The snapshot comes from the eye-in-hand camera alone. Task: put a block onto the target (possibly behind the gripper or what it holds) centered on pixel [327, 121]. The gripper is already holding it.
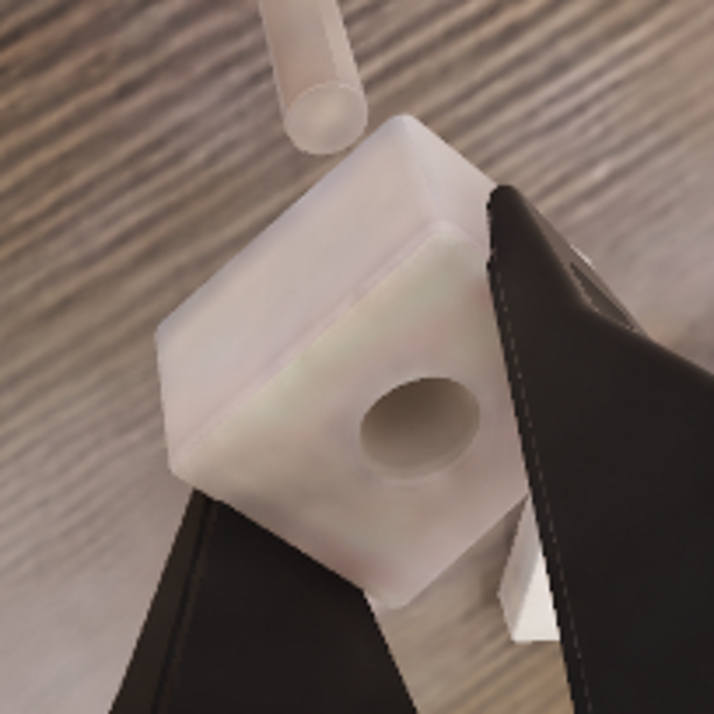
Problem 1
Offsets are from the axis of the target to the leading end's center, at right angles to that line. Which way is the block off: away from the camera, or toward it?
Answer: away
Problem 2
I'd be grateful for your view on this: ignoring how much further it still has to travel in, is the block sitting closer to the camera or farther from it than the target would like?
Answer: farther
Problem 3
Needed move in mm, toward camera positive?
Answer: 3.4 mm
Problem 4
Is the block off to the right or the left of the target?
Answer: It's off to the right.
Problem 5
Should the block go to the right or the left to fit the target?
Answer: It should go to the left.
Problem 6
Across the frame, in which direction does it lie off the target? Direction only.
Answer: right
